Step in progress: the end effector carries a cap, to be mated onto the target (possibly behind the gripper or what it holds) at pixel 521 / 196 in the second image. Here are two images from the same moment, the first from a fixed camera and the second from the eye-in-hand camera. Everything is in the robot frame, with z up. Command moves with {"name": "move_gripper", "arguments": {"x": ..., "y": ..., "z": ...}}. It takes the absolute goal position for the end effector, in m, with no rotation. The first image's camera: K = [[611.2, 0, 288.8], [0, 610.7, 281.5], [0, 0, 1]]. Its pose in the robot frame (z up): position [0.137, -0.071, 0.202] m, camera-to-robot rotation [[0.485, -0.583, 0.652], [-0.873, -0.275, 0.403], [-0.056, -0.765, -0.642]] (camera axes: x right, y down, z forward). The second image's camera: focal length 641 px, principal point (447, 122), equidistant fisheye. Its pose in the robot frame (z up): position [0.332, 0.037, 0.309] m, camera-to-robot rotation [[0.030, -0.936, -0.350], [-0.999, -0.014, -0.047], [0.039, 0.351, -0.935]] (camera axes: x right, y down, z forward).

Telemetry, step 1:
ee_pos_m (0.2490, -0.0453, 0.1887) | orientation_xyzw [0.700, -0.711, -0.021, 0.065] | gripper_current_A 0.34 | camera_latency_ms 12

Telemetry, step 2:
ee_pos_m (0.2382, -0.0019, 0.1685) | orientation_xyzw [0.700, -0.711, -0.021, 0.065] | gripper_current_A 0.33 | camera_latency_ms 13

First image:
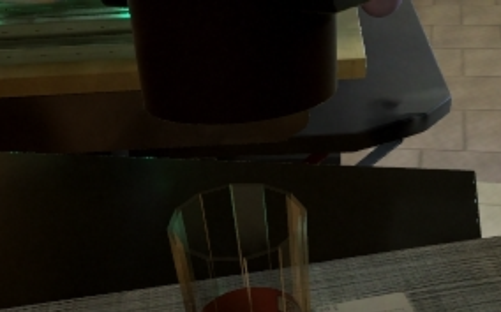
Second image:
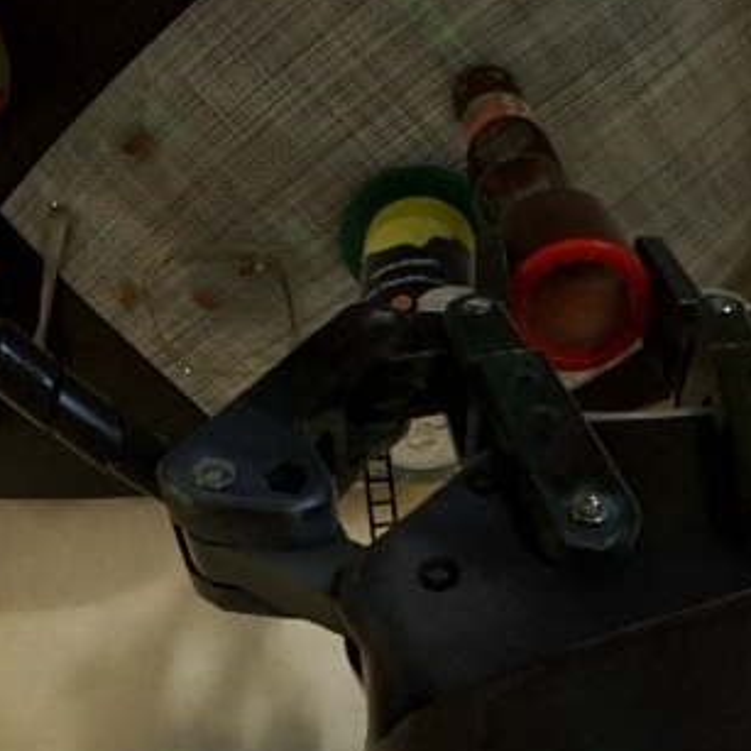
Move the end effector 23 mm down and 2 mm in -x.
{"name": "move_gripper", "arguments": {"x": 0.2362, "y": -0.0019, "z": 0.1455}}
